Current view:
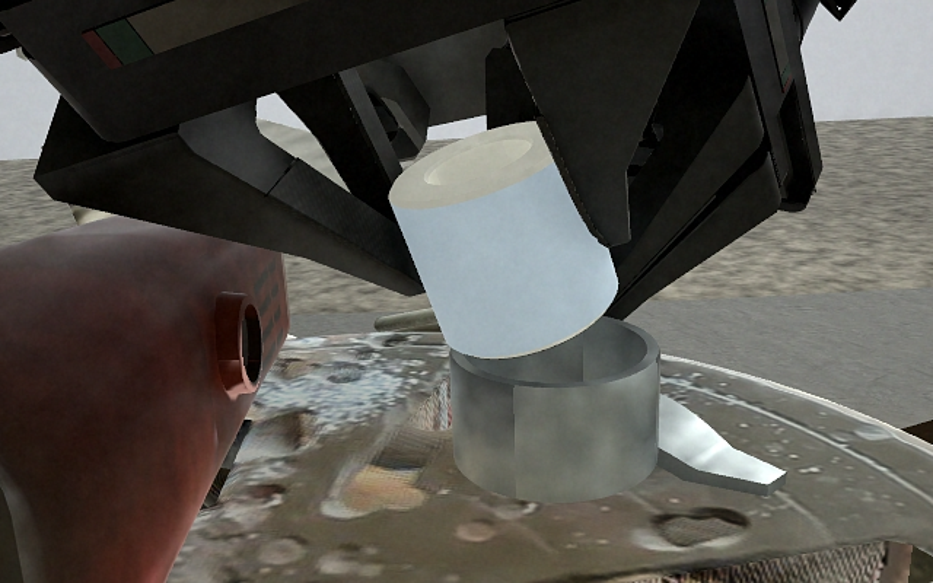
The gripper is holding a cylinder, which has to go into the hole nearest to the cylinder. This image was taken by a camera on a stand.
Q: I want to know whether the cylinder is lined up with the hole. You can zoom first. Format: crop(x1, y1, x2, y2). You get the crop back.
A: crop(320, 100, 670, 450)
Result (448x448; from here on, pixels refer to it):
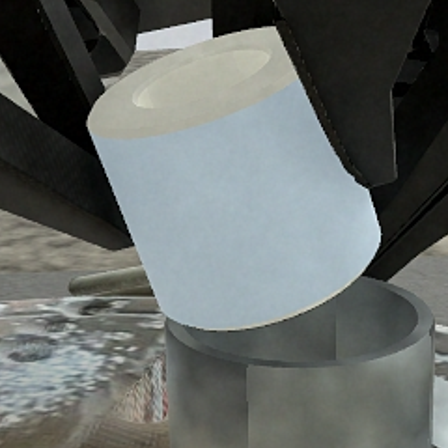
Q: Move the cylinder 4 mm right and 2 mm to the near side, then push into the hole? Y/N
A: No. Swing the cylinder's tail end 16 deg right and 8 deg to the far side, pivoting on its lower end. Then make that move, and push it straight in.
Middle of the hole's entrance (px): (298, 314)
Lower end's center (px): (270, 271)
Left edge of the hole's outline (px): (180, 315)
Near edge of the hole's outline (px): (300, 362)
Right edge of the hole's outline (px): (418, 313)
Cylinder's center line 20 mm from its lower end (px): (228, 152)
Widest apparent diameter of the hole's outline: 237 px
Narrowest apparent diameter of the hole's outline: 86 px
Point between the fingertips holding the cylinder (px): (246, 182)
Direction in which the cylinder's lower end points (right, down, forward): [0.33, 0.86, 0.40]
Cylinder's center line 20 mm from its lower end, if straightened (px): (268, 140)
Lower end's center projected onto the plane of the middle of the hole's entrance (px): (270, 309)
